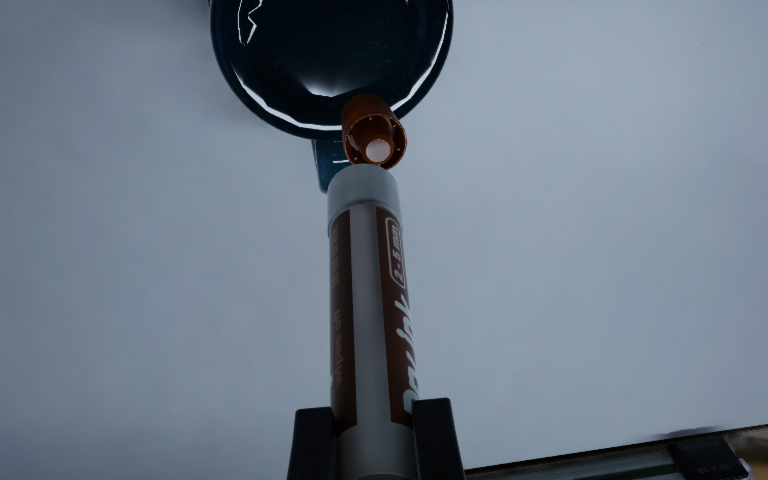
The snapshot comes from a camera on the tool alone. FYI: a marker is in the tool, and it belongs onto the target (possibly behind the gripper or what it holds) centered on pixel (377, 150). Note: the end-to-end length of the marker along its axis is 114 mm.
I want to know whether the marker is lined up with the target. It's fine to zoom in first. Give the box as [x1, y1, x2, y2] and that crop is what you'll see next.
[250, 100, 430, 280]
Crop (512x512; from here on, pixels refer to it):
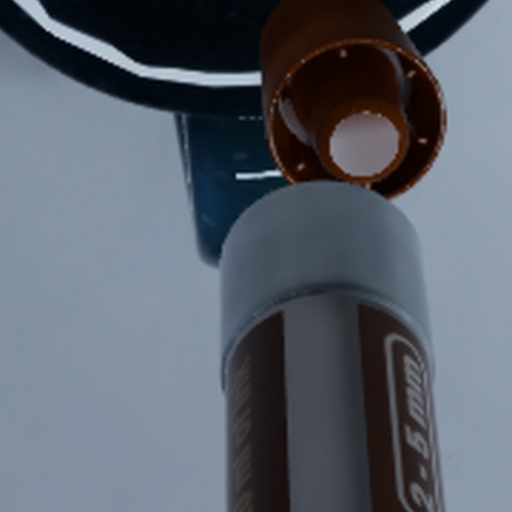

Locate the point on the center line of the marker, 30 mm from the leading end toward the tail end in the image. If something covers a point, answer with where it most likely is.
(334, 484)

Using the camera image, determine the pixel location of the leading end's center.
(322, 263)

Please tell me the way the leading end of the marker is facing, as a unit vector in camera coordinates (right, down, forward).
[-0.05, -0.62, 0.78]

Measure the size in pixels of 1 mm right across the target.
10.3

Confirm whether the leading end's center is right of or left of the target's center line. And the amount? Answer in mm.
left, 6.9 mm

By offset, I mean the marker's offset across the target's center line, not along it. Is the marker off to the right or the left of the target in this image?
The left

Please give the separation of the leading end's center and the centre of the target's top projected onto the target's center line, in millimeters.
25.3 mm

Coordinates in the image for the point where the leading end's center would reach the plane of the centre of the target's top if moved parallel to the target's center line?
(292, 157)

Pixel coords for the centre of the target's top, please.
(363, 145)

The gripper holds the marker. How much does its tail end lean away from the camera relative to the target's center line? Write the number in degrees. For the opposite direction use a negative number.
+9.8
